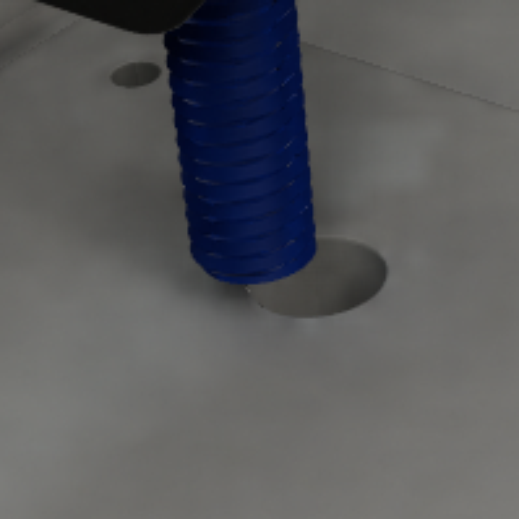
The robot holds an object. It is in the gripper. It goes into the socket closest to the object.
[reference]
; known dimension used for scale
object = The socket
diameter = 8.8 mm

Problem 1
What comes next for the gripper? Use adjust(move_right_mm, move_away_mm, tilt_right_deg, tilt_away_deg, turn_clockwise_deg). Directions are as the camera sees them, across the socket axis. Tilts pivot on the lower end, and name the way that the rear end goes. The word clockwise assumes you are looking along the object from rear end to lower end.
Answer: adjust(3.9, -0.1, 0, 0, 0)

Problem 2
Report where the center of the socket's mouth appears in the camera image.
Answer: [316, 275]

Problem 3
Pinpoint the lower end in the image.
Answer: [253, 251]

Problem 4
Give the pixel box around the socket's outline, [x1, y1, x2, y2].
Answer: [249, 237, 385, 314]

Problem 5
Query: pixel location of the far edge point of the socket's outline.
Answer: [312, 237]

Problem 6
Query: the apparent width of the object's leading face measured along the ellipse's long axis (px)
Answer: 126

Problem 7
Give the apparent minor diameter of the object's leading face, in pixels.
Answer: 68

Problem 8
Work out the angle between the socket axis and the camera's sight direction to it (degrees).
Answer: 57

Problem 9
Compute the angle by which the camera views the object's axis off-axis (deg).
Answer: 58

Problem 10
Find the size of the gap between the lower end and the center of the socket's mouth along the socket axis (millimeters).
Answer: 2

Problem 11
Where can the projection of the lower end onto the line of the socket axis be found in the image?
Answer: [313, 244]

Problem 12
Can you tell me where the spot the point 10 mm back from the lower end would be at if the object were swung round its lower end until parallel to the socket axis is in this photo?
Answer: [237, 108]
